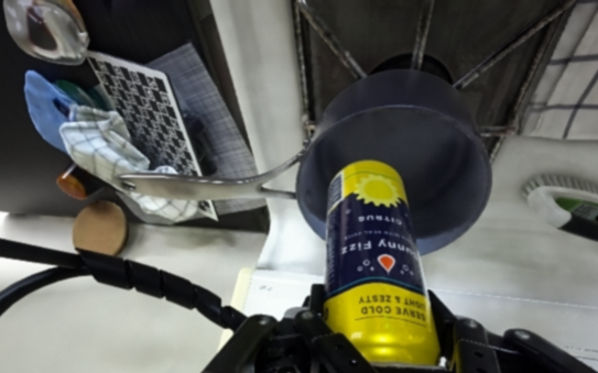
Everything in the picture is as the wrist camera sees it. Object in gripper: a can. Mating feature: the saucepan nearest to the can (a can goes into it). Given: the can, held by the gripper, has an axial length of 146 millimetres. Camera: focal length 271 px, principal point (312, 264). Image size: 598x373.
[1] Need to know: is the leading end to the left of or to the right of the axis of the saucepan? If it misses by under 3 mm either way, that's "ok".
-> Left
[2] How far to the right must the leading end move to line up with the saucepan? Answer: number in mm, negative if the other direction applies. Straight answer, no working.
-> +17.5
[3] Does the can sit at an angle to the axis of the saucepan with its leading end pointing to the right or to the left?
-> Left
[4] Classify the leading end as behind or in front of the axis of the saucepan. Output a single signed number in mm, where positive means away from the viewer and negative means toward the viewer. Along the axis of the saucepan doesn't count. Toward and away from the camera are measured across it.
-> -31.4
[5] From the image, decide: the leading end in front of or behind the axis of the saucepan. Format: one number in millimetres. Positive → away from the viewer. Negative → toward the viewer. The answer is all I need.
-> -31.4
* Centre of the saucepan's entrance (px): (384, 203)
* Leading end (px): (364, 187)
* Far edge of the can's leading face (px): (362, 211)
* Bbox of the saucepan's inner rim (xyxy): [298, 110, 487, 258]
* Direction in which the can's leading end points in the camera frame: [0.06, -0.80, 0.60]
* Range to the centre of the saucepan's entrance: 26.0 cm
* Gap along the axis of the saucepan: 20.6 mm
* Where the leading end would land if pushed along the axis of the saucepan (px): (366, 172)
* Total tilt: 8 degrees
